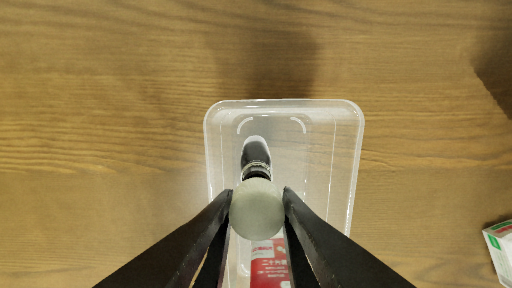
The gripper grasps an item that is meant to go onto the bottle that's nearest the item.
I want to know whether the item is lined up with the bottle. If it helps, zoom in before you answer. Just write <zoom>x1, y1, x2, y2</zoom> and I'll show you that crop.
<zoom>210, 120, 330, 240</zoom>
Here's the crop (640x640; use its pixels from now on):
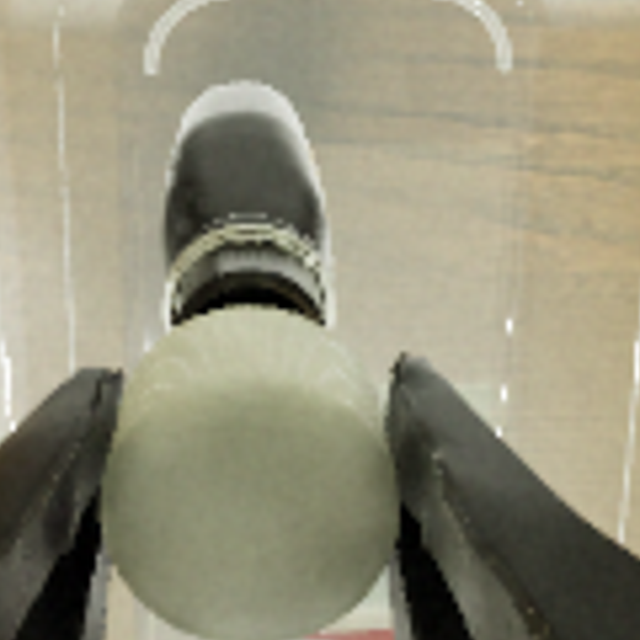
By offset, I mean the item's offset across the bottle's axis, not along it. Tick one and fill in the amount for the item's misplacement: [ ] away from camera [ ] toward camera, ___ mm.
Toward camera, 6.5 mm
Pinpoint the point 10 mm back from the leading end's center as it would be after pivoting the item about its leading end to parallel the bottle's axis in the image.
(251,486)
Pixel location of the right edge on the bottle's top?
(329,342)
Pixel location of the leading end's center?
(250,429)
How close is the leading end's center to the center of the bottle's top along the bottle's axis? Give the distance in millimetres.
33.0 mm
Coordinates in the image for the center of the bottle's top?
(249,344)
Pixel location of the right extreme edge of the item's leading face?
(382,427)
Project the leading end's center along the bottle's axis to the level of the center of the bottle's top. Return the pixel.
(248,304)
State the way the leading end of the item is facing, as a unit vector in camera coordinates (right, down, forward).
[0.01, -0.19, 0.98]
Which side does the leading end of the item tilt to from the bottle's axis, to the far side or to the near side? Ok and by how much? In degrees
2 deg to the far side
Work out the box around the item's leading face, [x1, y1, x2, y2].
[119, 306, 381, 545]
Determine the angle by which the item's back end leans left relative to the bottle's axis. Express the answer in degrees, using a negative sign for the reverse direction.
1
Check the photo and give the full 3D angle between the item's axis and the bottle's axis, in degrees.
2
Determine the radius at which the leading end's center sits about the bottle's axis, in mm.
6.5
